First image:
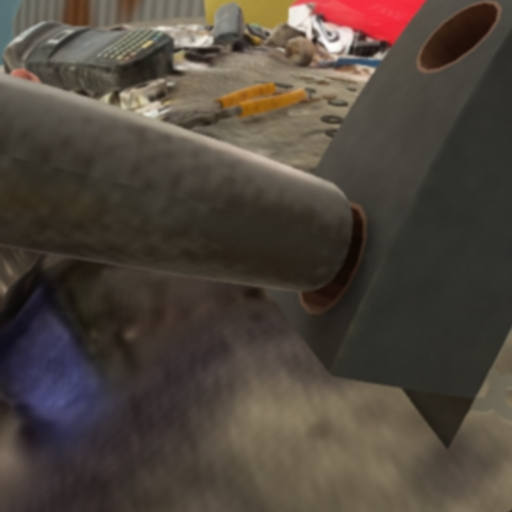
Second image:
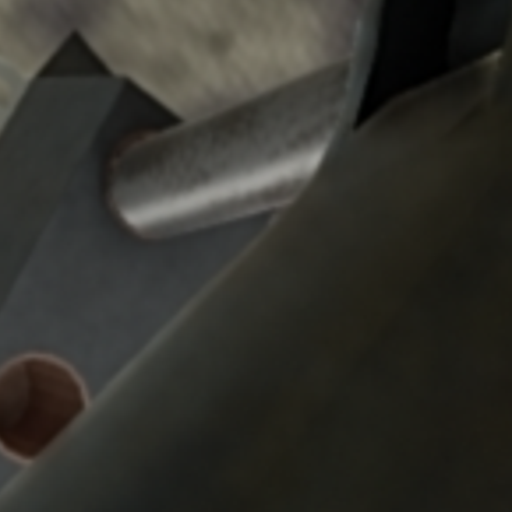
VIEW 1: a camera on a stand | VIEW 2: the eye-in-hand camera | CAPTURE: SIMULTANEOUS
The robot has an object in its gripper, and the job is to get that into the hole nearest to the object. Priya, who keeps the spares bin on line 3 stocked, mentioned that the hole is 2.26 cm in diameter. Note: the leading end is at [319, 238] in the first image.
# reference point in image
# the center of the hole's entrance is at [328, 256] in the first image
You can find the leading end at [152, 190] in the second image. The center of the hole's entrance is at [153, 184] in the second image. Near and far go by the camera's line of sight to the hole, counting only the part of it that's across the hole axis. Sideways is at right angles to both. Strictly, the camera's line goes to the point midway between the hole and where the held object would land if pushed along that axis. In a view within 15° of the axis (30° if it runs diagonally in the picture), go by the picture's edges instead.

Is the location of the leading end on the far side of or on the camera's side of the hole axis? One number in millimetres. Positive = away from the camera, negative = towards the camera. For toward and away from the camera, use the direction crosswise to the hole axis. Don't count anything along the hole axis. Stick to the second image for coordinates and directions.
-3.5
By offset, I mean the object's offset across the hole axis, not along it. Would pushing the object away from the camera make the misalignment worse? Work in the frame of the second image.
No
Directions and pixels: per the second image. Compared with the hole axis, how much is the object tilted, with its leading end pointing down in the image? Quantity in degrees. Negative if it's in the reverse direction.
11
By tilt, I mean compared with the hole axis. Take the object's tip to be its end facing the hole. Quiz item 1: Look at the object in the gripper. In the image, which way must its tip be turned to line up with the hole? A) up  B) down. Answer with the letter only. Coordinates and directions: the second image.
A
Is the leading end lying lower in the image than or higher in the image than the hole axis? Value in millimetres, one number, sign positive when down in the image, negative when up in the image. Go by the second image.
1.3
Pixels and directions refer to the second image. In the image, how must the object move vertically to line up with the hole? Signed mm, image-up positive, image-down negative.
+1.3 mm
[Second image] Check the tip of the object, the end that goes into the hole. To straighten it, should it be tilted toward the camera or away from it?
Toward the camera
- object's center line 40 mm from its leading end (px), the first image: [115, 186]
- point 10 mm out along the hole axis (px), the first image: [288, 238]
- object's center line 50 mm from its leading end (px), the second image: [277, 147]
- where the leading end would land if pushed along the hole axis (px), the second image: [139, 189]
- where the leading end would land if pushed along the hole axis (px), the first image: [339, 247]
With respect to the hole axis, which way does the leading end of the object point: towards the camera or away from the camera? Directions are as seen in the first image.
away
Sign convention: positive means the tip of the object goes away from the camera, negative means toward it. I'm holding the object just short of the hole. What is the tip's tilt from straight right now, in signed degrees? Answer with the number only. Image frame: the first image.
9
